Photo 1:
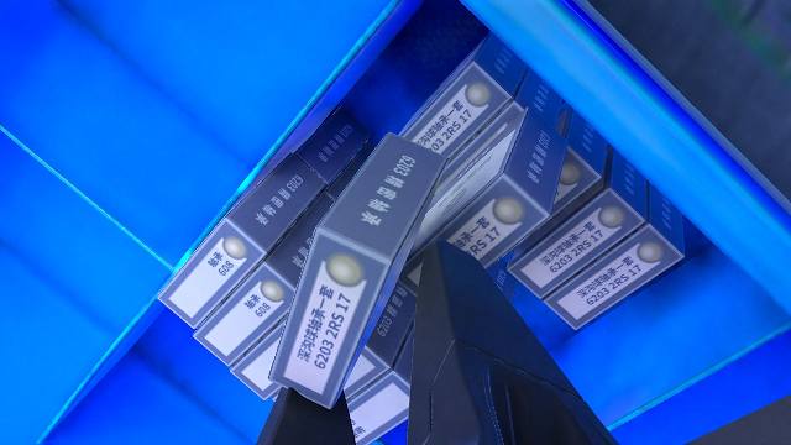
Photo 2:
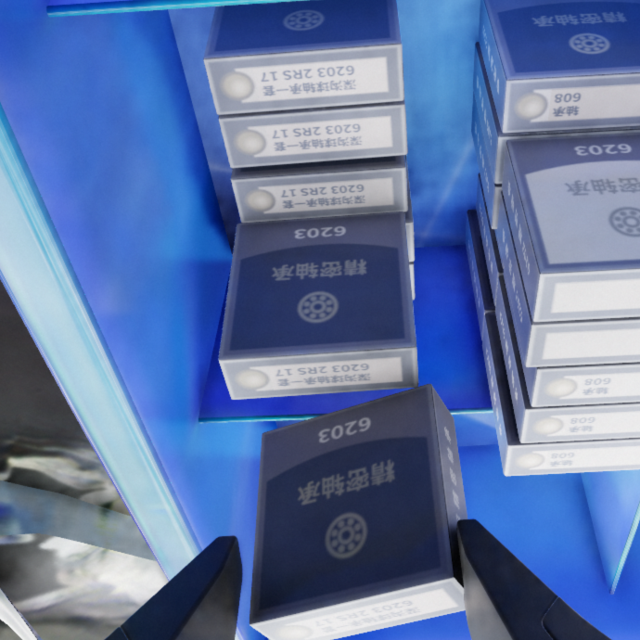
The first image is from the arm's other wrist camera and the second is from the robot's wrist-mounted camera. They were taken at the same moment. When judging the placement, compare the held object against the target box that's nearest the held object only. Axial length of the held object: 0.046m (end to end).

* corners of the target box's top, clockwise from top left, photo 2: (255, 274), (414, 263), (416, 301), (264, 311)

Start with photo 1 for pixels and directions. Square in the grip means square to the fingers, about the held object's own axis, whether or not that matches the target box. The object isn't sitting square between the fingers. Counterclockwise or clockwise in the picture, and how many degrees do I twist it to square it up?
Clockwise, 20°

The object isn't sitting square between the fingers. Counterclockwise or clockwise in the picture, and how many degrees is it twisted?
Counterclockwise, 20°
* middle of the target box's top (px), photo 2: (337, 288)

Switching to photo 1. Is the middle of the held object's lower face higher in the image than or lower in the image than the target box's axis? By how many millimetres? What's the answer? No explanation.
lower, 5 mm

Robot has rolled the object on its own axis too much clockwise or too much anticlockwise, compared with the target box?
anticlockwise

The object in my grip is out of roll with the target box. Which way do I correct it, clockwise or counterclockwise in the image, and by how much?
Clockwise, by 20°.
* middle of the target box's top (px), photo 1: (442, 129)
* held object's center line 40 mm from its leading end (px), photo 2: (363, 589)

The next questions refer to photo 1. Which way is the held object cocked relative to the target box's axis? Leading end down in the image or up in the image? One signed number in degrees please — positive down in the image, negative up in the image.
-1
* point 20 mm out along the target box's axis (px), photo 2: (337, 342)
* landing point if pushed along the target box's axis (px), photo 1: (436, 143)
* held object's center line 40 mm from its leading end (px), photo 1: (333, 310)
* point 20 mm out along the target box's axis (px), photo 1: (426, 156)
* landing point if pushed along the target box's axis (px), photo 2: (354, 283)
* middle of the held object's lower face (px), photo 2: (357, 424)

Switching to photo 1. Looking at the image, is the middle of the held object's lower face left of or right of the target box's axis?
left

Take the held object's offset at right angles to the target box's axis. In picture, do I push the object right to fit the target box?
Yes
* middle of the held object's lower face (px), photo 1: (390, 216)
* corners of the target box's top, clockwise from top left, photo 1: (472, 58), (514, 97), (416, 192), (378, 158)
